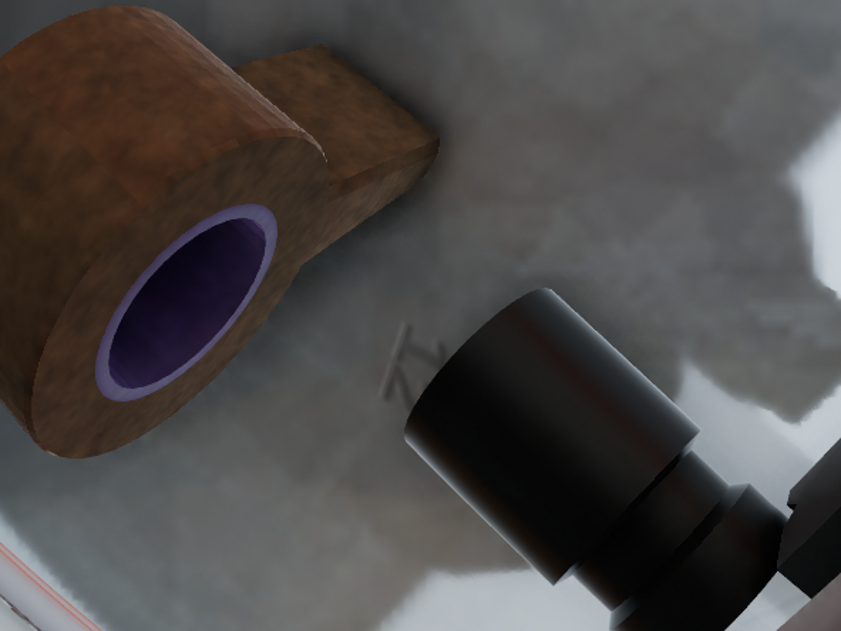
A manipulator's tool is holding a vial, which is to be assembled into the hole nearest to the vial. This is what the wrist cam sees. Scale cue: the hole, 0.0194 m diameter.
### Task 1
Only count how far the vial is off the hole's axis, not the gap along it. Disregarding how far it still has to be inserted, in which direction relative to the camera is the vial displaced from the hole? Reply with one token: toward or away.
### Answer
away
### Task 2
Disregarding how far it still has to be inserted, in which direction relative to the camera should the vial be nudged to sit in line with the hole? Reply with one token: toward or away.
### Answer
toward
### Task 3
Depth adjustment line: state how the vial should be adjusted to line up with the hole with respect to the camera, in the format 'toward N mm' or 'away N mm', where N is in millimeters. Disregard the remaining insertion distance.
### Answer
toward 2.6 mm
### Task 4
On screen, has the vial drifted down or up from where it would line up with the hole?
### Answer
Up
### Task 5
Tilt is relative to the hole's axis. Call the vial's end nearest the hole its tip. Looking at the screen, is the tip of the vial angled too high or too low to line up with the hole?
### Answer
Too high
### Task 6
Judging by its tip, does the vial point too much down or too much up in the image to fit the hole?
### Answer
up
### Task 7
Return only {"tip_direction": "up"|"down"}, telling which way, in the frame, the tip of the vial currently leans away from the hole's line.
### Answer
{"tip_direction": "up"}
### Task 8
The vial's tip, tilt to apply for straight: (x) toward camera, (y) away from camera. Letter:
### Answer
x
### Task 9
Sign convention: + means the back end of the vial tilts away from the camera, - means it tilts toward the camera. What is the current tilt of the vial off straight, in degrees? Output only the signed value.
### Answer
-5.7
